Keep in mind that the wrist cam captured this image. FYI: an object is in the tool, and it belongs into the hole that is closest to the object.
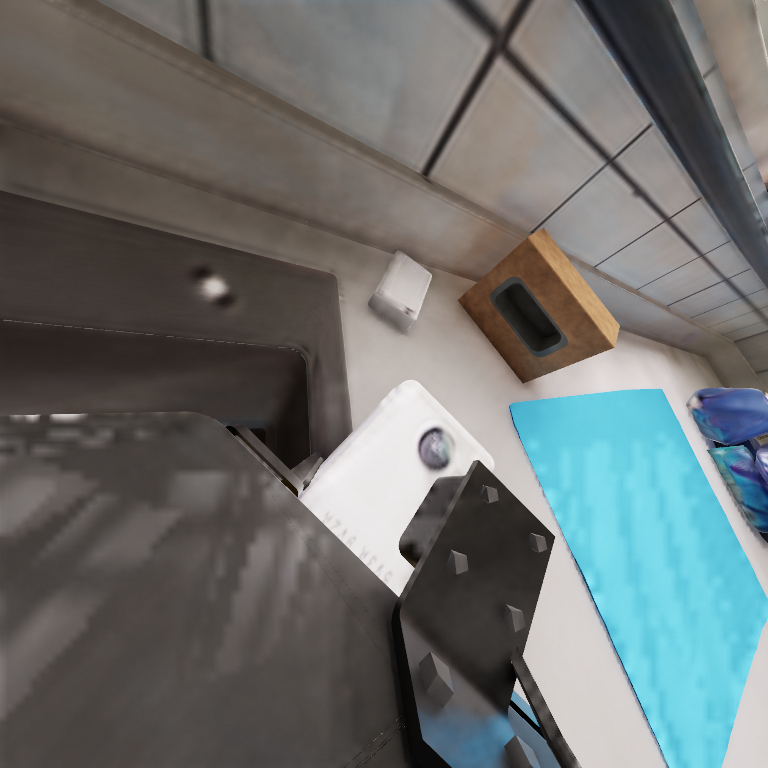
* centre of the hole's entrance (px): [526, 318]
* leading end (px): [447, 419]
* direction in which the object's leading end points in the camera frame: [0.66, -0.67, 0.35]
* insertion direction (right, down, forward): [0.63, -0.51, 0.58]
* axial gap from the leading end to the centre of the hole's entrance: 161 mm
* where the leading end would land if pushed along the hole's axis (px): [529, 320]

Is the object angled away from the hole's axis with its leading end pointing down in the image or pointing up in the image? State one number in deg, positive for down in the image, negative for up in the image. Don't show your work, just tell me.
-16

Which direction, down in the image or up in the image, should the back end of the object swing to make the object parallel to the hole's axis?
up

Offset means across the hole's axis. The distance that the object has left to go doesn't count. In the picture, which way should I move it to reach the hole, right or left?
left

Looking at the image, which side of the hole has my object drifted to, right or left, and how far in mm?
Right, 2 mm

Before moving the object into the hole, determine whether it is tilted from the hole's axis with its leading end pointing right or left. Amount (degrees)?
4 deg right

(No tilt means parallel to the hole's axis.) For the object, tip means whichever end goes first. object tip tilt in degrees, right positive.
4

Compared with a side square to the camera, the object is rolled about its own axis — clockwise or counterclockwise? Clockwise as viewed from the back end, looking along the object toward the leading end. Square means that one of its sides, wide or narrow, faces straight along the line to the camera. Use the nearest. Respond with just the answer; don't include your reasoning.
clockwise
